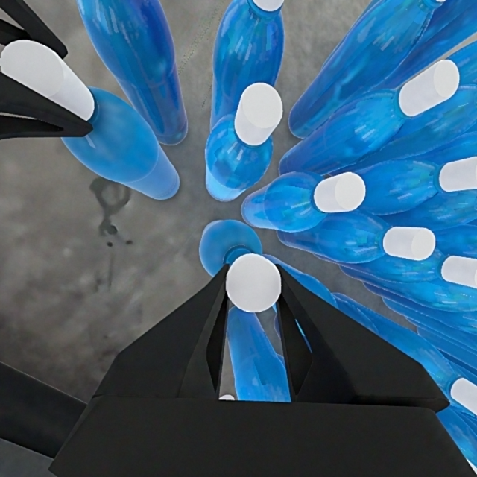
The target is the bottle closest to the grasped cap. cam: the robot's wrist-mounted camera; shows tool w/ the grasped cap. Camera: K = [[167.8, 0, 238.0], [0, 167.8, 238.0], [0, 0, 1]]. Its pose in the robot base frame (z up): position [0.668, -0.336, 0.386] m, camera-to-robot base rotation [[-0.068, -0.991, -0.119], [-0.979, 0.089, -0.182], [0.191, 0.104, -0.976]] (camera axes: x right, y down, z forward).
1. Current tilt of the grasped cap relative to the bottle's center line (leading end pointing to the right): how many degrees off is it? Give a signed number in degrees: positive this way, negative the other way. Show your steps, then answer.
Leading end at [251, 276]
20 mm back along its center line: [253, 282]
If it were straight, that would be at [261, 287]
The difference has a component of 7.5 px to the left
At about 1.72 px/mm, that's 7.5 / 1.72 = 4.4 mm
Its back end leans asin(4.4 / 20) = 13° that way, so its leading end points to the right
=> 13

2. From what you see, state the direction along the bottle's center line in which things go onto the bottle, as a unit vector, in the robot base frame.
[0.00, 0.00, -1.00]

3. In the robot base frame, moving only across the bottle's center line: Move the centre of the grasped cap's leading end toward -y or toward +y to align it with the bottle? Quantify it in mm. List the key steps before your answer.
Move to the right ≈ 0.4 mm, along [-0.07, -1.00, 0.00]
Move toward the bottom of the picture ≈ 0.2 mm, along [-1.00, 0.07, 0.00]
y: 0.4 × -1.0 + 0.2 × 0.07 = -0.4 mm
=> -y, 0.4 mm

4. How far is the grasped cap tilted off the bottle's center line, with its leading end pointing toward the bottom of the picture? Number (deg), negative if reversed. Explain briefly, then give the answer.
Leading end at [251, 276]
20 mm back along its center line: [253, 282]
If it were straight, that would be at [261, 287]
The difference has a component of 5.0 px toward the top of the picture
At about 1.72 px/mm, that's 5.0 / 1.72 = 2.9 mm
Its back end leans asin(2.9 / 20) = 8° that way, so its leading end points toward the bottom of the picture
=> 8

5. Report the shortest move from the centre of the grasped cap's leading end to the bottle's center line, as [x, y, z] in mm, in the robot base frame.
[-0.2, -0.4, 0.0]

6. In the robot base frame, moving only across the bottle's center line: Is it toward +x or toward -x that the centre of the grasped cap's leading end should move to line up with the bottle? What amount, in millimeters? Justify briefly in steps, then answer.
Move to the right ≈ 0.4 mm, along [-0.07, -1.00, 0.00]
Move toward the bottom of the picture ≈ 0.2 mm, along [-1.00, 0.07, 0.00]
x: 0.4 × -0.07 + 0.2 × -1.0 = -0.2 mm
=> -x, 0.2 mm

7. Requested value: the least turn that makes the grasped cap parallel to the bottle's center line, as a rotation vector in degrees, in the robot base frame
[12, -9, 0]

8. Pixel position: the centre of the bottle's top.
[246, 270]

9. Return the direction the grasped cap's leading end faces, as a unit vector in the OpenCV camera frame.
[0.03, 0.04, 1.00]

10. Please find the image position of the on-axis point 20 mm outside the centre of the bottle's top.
[254, 278]

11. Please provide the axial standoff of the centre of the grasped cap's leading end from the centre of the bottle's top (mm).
15.3 mm

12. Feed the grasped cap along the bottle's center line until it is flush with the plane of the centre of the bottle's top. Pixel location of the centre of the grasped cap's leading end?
[246, 269]
